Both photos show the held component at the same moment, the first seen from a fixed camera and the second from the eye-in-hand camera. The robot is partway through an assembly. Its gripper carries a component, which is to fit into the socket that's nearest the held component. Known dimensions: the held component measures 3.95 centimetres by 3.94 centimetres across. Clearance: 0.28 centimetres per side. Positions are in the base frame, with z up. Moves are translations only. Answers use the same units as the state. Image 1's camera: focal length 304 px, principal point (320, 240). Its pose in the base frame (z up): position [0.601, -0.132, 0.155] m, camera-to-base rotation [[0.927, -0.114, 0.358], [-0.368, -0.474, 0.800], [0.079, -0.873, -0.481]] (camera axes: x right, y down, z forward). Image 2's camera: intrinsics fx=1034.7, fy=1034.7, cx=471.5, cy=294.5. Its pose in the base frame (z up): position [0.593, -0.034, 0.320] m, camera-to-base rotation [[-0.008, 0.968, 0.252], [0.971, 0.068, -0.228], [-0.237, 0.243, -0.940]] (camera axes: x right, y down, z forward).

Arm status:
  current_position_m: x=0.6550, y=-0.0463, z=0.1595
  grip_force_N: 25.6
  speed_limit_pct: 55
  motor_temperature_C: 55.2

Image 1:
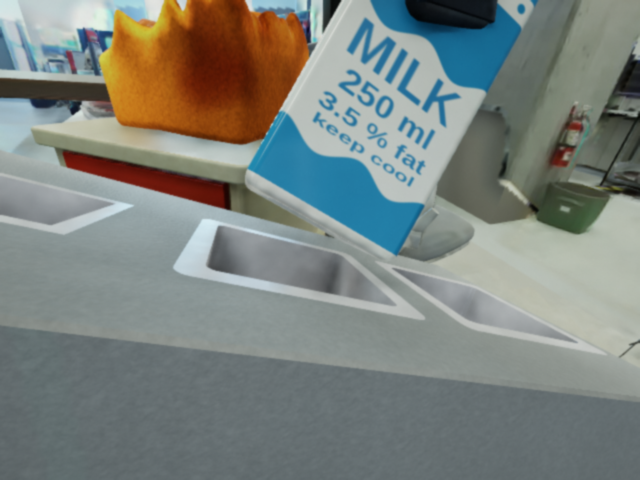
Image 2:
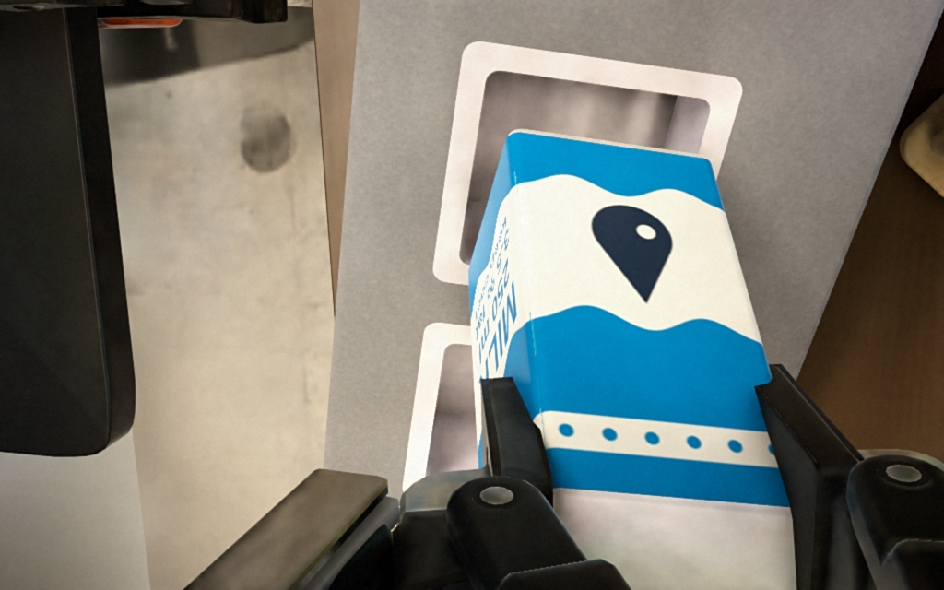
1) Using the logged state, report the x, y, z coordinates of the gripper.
x=0.6550, y=-0.0463, z=0.1595

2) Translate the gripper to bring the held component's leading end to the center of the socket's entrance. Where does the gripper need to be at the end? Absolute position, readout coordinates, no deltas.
x=0.6516, y=-0.0484, z=0.1488
